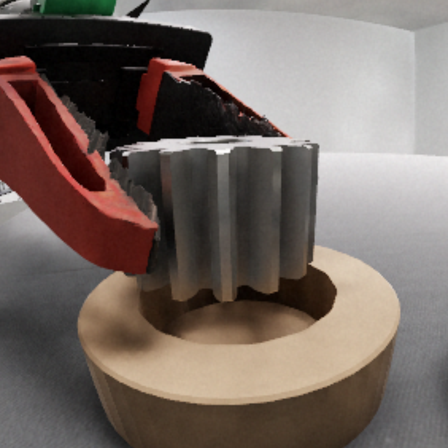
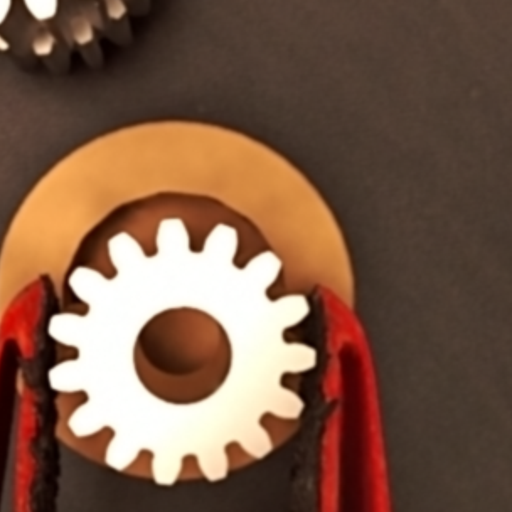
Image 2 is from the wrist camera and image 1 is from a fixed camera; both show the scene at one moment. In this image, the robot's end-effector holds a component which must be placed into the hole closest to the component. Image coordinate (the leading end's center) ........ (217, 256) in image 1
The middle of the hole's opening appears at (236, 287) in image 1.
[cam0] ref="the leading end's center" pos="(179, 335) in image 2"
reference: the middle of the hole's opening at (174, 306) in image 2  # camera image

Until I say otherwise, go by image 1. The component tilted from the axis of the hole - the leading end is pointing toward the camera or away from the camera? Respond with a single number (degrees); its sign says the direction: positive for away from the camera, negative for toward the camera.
2
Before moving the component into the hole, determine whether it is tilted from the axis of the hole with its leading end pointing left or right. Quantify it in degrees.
left, 1 degree
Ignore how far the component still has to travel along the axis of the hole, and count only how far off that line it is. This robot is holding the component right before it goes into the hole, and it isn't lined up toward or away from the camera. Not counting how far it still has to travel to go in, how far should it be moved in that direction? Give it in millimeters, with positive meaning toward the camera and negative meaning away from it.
+3 mm
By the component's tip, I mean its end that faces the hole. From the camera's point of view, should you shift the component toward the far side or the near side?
The near side
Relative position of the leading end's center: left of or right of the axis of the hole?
left
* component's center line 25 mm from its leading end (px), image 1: (214, 142)
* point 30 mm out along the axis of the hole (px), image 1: (230, 151)
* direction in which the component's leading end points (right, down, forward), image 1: [-0.01, 0.92, 0.39]
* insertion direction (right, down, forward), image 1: [0.02, 0.93, 0.37]
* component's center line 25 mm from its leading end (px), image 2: (182, 355)
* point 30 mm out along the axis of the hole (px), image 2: (176, 330)
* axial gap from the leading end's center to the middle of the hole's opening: 7 mm
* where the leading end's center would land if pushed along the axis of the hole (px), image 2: (178, 329)
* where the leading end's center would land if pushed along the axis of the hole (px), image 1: (219, 284)
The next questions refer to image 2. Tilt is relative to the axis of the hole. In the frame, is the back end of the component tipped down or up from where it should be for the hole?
up
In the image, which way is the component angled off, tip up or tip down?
Tip down
